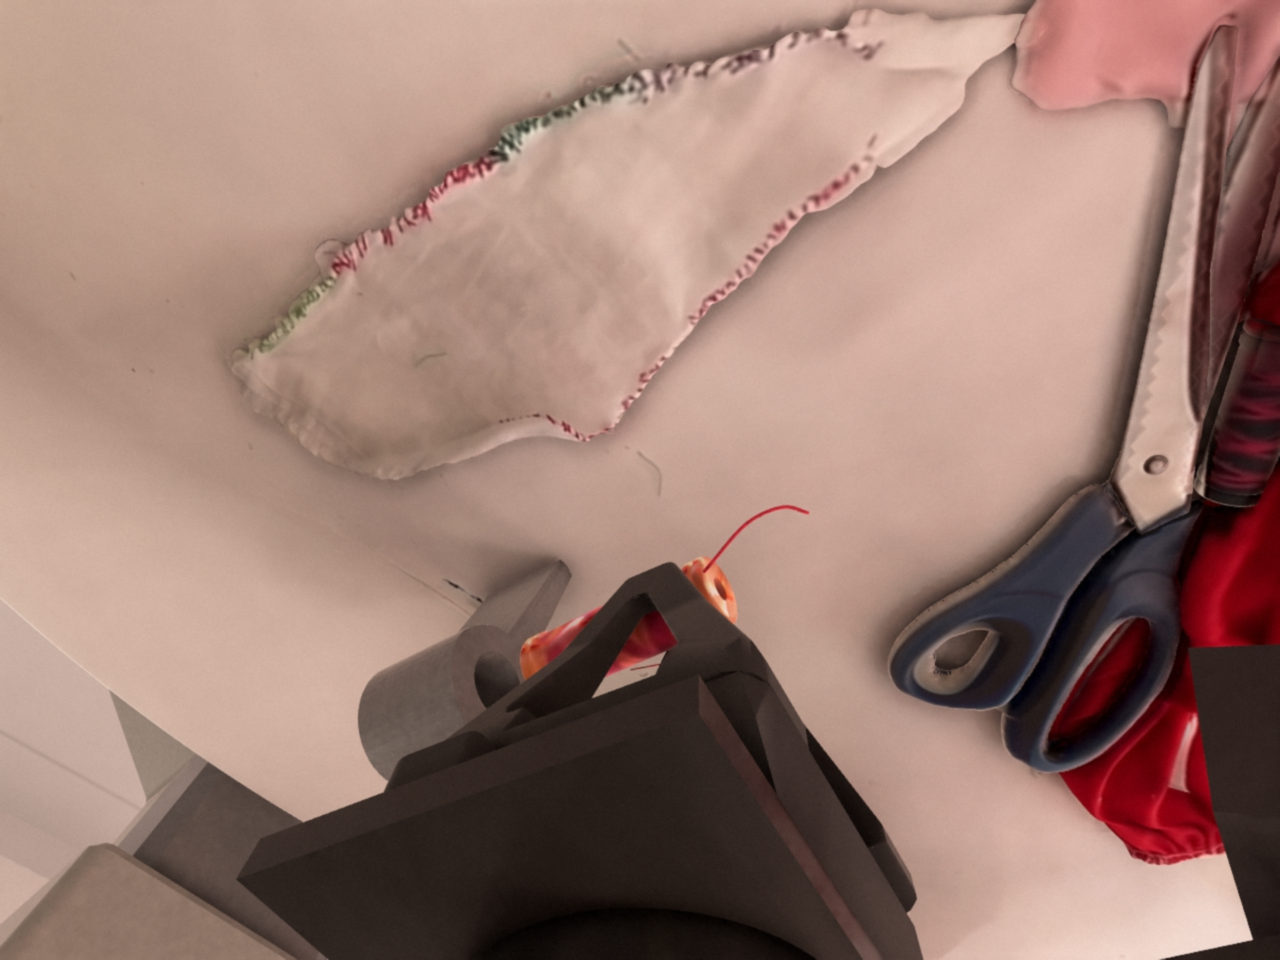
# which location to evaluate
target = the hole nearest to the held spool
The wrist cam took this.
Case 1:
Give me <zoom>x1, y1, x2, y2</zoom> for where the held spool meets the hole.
<zoom>420, 500, 820, 900</zoom>
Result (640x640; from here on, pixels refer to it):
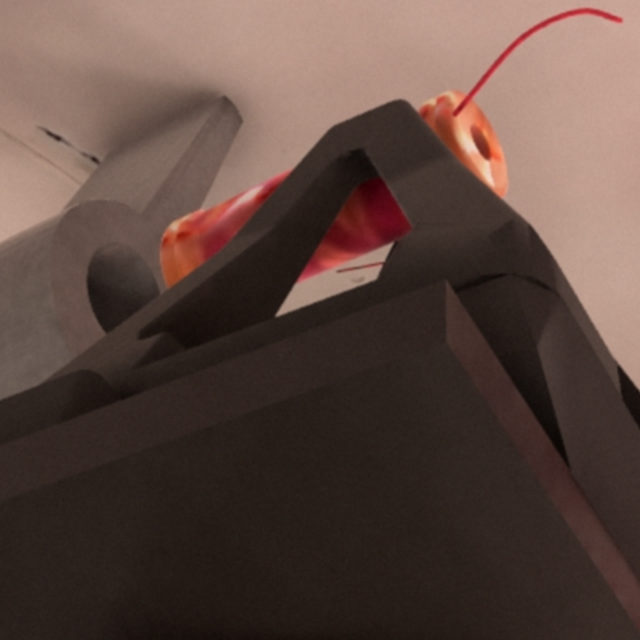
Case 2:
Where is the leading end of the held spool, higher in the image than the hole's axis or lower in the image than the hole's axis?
Lower
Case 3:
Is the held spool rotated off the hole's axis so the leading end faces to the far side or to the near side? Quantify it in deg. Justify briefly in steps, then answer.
If it were straight, the held spool would be seen about 55° from end-on
It's seen about 56° from end-on
Its rear end leans 56 - 55 = 1° to the far side, so its leading end points to the near side
=> 1° to the near side
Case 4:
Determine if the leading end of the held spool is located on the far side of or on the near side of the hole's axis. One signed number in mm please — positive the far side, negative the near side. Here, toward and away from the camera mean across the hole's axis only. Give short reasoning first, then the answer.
Leading end at [191, 272], hole at [126, 296]
Gap along the axis ≈ 18.0 mm
Pushed straight in, it lands at [115, 305]
Its miss has a component of 13.2 px to the near side
Scale that way ≈ 3.48 px/mm
Offset = 13.2 / 3.48 = 3.8 mm
=> -3.8
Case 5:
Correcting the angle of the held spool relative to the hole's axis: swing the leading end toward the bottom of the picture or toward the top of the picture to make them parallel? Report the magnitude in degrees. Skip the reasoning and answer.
1° up
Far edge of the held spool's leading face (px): [218, 260]
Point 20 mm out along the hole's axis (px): [209, 259]
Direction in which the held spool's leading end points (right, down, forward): [-0.82, 0.44, 0.36]
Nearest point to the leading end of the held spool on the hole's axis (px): [201, 263]
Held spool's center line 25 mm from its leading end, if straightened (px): [305, 222]
